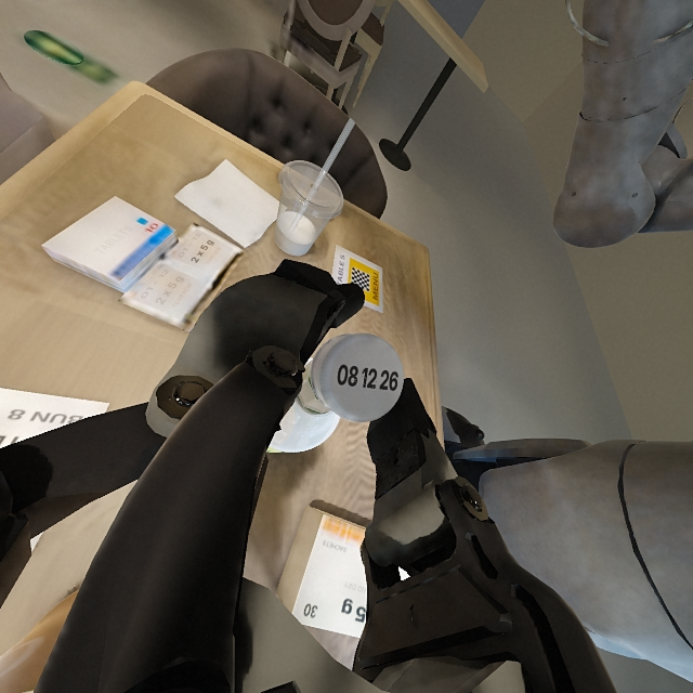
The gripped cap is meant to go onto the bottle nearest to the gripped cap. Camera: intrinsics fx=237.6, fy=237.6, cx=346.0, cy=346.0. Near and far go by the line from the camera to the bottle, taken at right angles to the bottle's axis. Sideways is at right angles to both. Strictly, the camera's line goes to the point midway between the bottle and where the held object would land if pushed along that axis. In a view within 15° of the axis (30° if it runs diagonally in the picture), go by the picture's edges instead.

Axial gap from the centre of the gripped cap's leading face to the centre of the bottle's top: 15 mm
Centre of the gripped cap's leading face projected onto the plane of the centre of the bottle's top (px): x=332, y=381
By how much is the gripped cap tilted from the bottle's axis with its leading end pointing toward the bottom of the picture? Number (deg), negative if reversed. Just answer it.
-12
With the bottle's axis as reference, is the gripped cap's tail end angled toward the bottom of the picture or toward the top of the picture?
Down
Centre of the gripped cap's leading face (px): x=347, y=372
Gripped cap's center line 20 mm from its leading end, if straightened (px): x=374, y=357
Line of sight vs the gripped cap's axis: 17°
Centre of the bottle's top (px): x=332, y=379
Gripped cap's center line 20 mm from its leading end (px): x=364, y=377
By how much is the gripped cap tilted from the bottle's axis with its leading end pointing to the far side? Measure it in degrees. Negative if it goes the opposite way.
20
